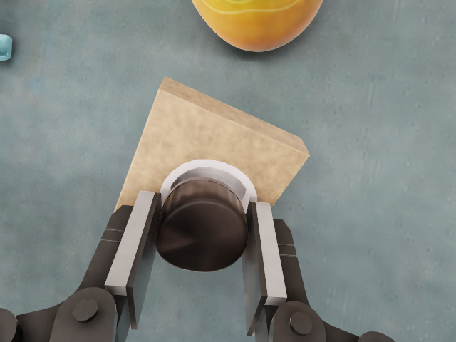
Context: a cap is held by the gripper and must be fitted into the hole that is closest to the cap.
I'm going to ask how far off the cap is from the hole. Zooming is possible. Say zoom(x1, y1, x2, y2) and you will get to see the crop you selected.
zoom(110, 110, 300, 300)
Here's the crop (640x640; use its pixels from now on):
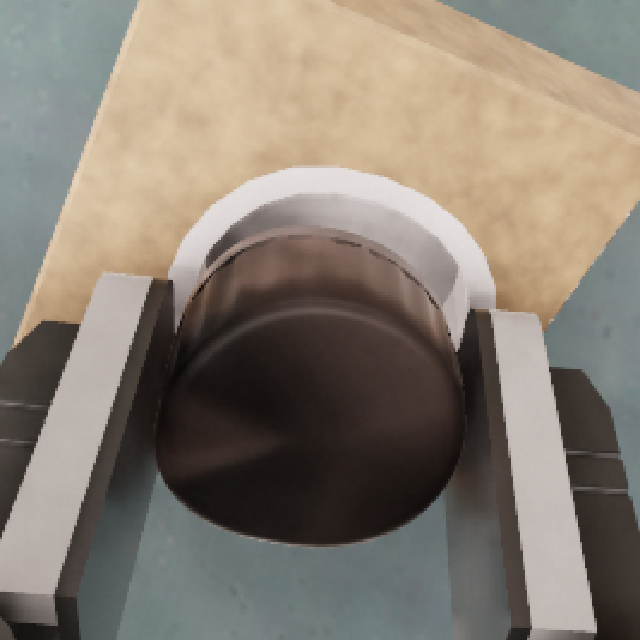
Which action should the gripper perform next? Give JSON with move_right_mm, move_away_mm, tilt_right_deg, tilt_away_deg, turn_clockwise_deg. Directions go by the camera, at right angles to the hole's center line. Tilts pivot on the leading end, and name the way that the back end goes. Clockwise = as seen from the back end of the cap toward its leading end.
{"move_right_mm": 1.7, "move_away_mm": -0.7, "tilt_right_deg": -1, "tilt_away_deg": 11, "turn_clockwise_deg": 0}
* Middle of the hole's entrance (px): [328, 312]
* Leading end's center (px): [311, 351]
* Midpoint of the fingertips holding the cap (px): [313, 396]
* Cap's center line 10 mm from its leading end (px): [310, 400]
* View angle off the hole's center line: 39 degrees
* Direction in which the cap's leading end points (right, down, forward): [-0.06, -0.38, 0.92]
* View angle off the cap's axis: 31 degrees
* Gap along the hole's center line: 6.1 mm
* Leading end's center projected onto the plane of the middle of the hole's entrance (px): [313, 316]
